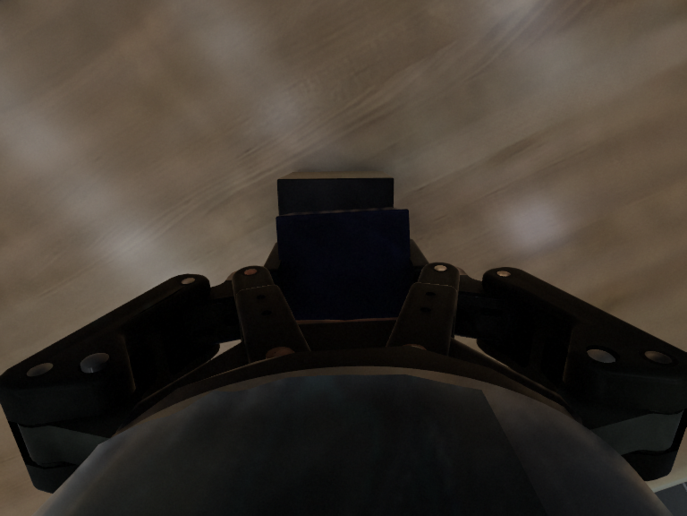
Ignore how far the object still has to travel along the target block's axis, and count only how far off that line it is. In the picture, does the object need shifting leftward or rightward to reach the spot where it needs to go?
It needs shifting leftward.
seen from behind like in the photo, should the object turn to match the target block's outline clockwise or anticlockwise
clockwise
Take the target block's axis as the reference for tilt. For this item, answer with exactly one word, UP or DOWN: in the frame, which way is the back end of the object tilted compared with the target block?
UP
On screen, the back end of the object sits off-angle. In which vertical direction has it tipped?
Up
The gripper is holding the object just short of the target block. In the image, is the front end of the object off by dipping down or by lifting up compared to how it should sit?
down
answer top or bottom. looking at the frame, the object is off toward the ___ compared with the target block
bottom
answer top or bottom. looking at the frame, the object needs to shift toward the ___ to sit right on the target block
top
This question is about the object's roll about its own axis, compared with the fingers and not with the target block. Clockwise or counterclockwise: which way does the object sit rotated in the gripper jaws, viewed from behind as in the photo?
Counterclockwise
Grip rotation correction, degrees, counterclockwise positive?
-2°
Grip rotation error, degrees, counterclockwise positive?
+2°
